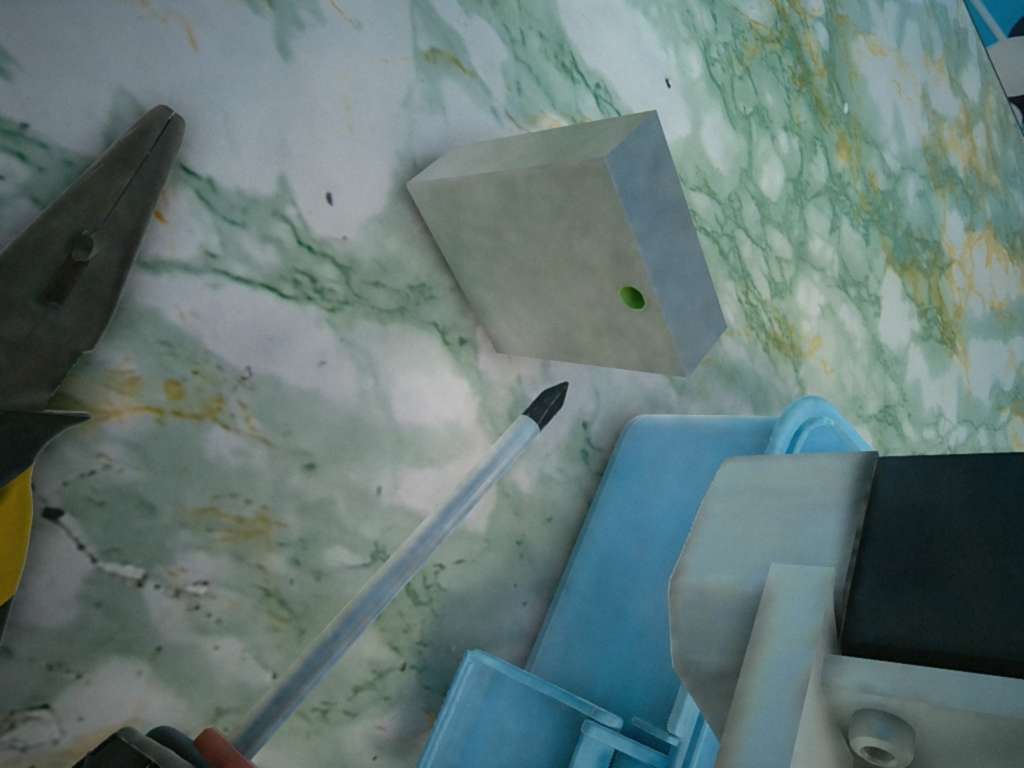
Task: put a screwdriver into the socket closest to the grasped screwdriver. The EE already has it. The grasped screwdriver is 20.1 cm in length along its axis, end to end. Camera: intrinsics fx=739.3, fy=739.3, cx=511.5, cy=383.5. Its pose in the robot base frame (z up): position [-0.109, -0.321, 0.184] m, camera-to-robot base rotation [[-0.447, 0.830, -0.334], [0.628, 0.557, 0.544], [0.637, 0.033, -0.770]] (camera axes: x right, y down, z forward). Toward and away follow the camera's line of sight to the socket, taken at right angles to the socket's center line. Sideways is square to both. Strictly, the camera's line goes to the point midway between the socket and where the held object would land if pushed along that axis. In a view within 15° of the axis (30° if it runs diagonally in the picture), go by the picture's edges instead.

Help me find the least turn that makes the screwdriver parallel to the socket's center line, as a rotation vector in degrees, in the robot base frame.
[0, 0, 1]
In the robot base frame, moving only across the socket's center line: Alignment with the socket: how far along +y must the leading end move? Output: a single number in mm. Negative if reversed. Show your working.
Move right ≈ -1.7 mm, along [0.23, 0.81, 0.54]
Move to the far side ≈ -11.3 mm, along [0.15, 0.52, -0.84]
y: -1.7 × 0.81 + -11.3 × 0.52 = -7.3 mm
So: -7.3
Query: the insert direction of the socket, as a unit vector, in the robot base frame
[-0.96, 0.27, 0.00]
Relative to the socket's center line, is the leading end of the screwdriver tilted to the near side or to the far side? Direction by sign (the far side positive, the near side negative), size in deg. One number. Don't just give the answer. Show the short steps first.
Leading end at (567, 382)
50 mm back along its center line: (428, 537)
If it were straight, that would be at (429, 539)
The difference has a component of 0.7 px to the near side
At about 1.3 px/mm, that's 0.7 / 1.3 = 0.5 mm
Its tail end leans asin(0.5 / 50) = 1° that way, so its leading end points to the far side
So: 1
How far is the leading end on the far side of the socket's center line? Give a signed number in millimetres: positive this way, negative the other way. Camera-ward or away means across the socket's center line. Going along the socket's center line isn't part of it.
11.3
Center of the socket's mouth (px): (632, 297)
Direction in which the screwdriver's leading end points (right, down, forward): [0.61, -0.63, 0.48]
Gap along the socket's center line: 23.0 mm
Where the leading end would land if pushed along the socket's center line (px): (618, 324)
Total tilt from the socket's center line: 1 degree
